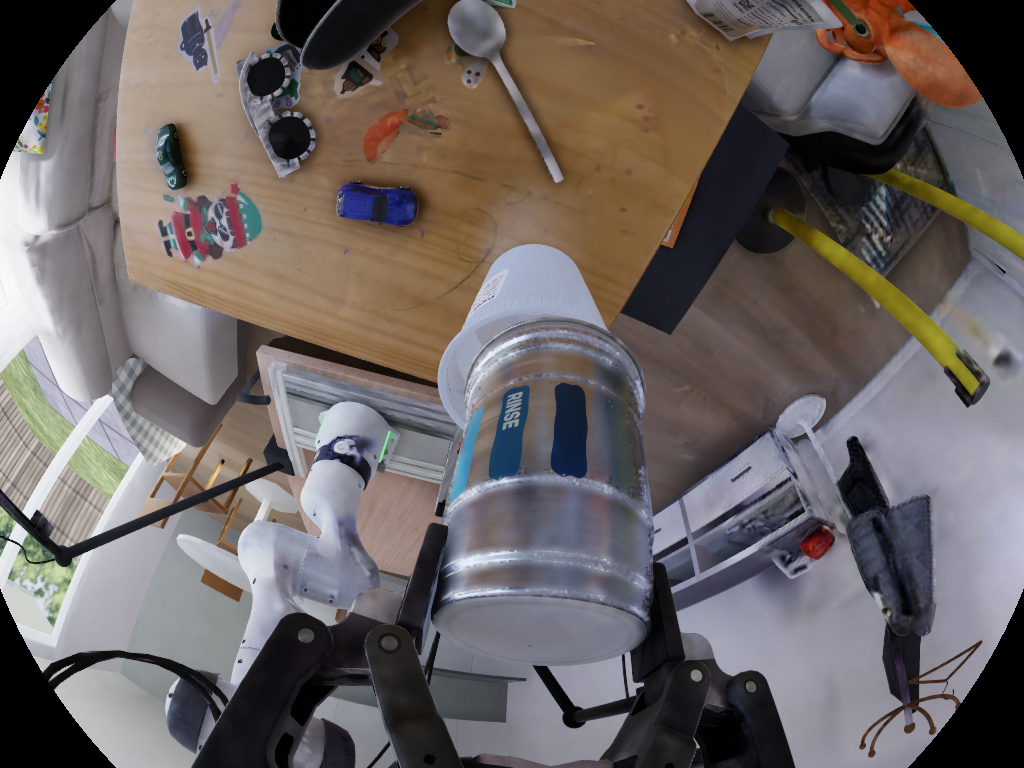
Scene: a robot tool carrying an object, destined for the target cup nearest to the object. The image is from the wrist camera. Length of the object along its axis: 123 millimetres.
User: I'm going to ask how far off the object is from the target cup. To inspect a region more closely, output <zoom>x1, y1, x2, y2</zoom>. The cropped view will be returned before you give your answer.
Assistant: <zoom>340, 150, 940, 750</zoom>
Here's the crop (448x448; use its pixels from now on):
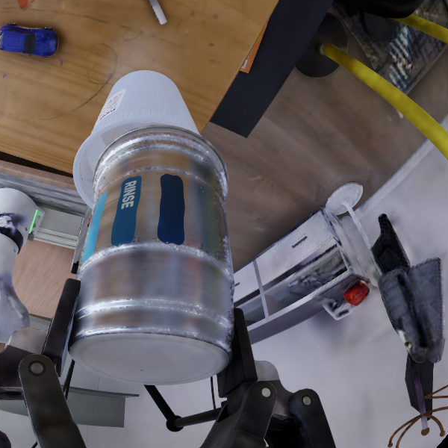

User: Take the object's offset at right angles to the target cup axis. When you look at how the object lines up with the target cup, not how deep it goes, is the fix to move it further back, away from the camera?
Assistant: Yes

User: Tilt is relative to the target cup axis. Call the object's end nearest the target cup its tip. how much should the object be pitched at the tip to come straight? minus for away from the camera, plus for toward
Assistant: +8°

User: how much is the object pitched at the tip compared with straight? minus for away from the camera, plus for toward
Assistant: -8°

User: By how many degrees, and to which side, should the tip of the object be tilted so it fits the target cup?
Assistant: 3° to the left

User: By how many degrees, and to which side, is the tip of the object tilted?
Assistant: 3° to the right

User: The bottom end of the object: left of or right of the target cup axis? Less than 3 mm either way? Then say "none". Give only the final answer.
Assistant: right

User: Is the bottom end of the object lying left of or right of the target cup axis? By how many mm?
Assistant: 11.0 mm right
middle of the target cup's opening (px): (145, 181)
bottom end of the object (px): (160, 187)
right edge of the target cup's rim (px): (214, 179)
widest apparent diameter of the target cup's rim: 138 px
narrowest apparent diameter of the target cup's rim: 104 px
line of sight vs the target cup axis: 42 degrees
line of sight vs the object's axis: 35 degrees
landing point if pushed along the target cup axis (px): (159, 166)
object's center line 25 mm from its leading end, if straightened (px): (161, 214)
